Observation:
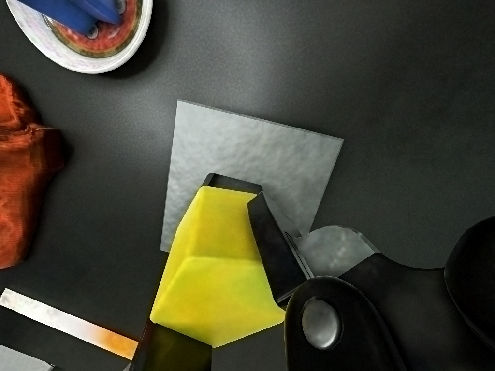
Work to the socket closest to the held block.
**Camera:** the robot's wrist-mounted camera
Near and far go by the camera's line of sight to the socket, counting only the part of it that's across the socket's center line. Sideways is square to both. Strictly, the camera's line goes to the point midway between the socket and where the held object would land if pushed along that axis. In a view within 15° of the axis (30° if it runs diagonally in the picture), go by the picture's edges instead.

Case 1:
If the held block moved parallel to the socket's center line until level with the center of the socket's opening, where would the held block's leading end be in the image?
(228, 211)
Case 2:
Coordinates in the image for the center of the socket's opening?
(228, 212)
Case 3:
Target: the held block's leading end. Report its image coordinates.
(223, 222)
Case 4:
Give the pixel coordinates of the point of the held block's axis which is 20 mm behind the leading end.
(225, 254)
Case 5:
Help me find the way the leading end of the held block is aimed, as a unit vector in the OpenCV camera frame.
[-0.13, -0.43, 0.89]
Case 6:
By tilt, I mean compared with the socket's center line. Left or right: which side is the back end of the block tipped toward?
Right
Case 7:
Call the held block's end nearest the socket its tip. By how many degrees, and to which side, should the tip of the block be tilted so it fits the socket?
15° to the right
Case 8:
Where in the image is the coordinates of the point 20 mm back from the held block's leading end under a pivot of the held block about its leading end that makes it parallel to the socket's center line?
(212, 248)
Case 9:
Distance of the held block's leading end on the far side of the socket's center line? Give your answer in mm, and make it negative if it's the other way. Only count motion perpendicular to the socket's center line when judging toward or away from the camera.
0
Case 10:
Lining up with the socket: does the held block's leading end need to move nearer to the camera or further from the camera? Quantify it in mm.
0 mm
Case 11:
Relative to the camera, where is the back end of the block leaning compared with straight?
Away from the camera
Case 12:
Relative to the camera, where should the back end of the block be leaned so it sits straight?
Toward the camera
